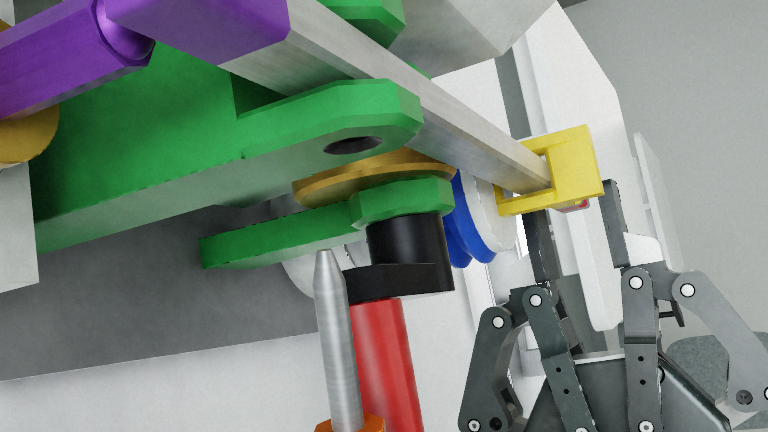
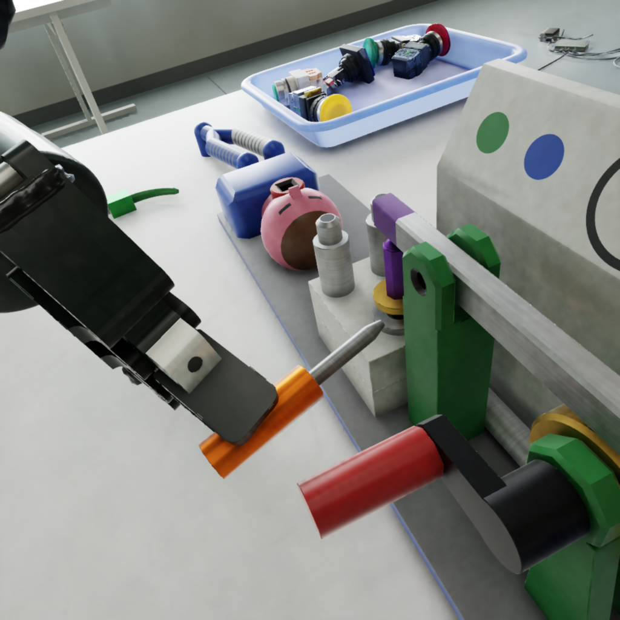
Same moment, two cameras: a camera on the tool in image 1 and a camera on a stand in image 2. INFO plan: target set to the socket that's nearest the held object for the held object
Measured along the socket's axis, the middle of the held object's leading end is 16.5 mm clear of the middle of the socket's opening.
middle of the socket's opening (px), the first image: (352, 145)
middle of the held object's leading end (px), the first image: (324, 249)
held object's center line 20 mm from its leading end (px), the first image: (339, 358)
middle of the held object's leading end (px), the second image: (382, 322)
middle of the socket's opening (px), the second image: (418, 282)
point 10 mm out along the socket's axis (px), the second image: (393, 292)
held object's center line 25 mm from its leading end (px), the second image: (329, 366)
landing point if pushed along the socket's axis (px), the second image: (421, 305)
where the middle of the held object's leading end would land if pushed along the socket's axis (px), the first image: (310, 161)
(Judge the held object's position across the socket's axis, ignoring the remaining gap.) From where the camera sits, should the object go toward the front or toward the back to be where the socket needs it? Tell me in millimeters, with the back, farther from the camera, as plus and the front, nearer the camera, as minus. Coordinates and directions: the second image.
-5.7 mm
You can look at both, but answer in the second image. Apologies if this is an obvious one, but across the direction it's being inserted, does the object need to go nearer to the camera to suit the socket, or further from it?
nearer
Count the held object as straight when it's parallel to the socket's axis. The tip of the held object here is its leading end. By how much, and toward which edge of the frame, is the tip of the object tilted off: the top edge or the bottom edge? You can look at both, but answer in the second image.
15.1° toward the top edge
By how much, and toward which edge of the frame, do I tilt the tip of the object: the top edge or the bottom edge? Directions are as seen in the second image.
15.1° toward the bottom edge
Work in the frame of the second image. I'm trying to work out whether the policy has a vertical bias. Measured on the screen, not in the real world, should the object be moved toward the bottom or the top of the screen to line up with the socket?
Top
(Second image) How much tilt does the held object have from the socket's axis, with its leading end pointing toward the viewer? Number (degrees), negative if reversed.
-2.9
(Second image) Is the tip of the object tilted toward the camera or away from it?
away
